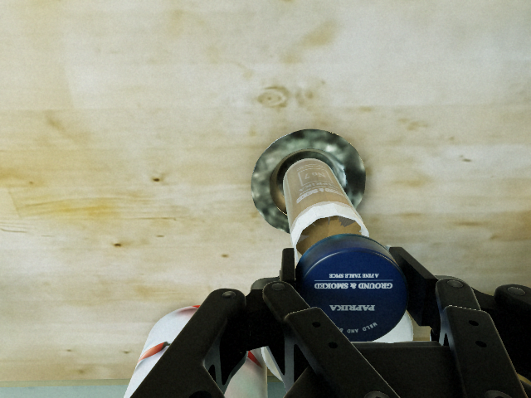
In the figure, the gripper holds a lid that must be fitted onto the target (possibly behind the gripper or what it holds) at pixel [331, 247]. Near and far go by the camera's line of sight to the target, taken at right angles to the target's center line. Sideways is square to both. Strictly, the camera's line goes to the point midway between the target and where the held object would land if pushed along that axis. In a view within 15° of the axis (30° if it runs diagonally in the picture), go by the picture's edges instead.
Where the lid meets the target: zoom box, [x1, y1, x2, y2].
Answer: [260, 190, 430, 360]
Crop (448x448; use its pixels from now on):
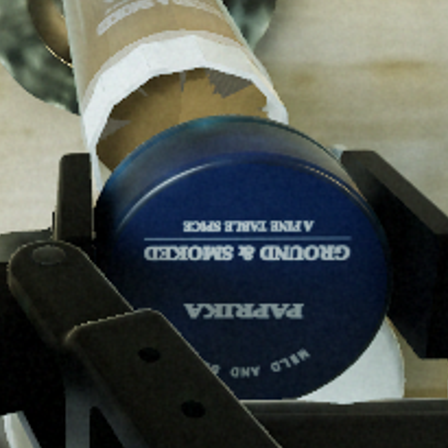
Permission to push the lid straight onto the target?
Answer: No. Tilt the lid's back end 10° farther from the camera, pivoting on its leading end. Then push it straight on.
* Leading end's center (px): (225, 240)
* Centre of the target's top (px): (189, 150)
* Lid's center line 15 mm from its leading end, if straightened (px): (247, 297)
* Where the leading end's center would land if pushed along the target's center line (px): (190, 148)
